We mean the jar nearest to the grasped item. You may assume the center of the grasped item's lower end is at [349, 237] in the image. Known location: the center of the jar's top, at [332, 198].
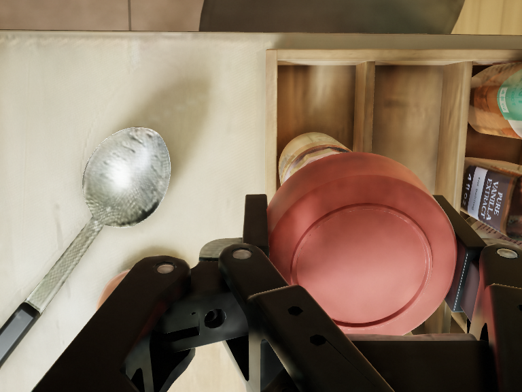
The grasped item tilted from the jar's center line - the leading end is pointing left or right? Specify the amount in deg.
1.0° left

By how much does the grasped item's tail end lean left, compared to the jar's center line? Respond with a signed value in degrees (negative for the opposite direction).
-1.0

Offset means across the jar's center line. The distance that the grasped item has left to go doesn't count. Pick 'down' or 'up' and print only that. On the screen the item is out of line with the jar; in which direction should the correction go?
down

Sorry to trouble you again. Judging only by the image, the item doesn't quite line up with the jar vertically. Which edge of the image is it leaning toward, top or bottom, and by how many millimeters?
Top, 9 mm

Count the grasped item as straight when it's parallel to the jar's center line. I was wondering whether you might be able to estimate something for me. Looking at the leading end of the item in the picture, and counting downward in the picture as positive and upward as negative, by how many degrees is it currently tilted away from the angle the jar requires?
-9.9°

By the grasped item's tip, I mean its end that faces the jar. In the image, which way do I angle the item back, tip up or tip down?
Tip down
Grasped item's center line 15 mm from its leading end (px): [358, 260]
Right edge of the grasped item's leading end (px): [437, 236]
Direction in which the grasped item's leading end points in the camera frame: [-0.01, -0.36, 0.93]

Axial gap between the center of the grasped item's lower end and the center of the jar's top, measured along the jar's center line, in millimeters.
Can't tell exactly when looking along the axis: about 93 to 120 mm. A side view would help.
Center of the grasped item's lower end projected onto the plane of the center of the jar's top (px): [315, 181]
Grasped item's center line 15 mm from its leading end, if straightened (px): [358, 252]
